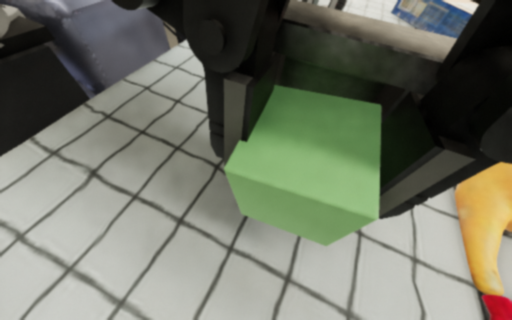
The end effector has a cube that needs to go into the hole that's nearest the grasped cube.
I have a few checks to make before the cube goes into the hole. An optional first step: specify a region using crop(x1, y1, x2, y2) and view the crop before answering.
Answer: crop(180, 0, 450, 270)
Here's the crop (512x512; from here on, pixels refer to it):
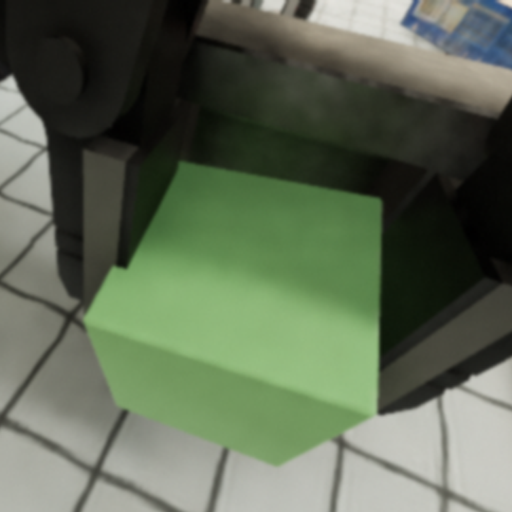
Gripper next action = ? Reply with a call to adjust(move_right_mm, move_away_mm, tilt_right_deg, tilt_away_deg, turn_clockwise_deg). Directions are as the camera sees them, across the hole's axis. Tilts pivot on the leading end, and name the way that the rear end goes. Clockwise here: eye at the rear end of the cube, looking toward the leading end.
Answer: adjust(0.7, -3.8, 1, -4, 7)
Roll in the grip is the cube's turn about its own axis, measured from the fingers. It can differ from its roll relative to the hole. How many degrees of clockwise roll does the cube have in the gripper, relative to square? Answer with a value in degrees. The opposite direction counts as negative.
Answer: -8
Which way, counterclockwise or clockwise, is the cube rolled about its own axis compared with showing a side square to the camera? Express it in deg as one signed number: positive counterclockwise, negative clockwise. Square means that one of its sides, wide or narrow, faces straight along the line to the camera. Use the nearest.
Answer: 0
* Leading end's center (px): (247, 250)
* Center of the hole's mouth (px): (256, 229)
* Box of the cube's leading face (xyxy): [168, 157, 383, 318]
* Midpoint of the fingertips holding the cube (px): (224, 323)
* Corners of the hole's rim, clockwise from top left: (187, 101), (429, 169), (301, 313), (156, 263)
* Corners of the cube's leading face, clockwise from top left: (170, 157), (383, 197), (303, 318), (168, 281)
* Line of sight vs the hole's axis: 39°
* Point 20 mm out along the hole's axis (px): (237, 302)
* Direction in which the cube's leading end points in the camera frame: [0.36, -0.79, 0.50]
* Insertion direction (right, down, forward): [0.34, -0.76, 0.55]
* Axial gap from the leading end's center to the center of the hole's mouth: 2.7 mm
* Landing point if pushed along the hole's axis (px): (249, 242)
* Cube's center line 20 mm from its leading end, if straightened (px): (227, 326)
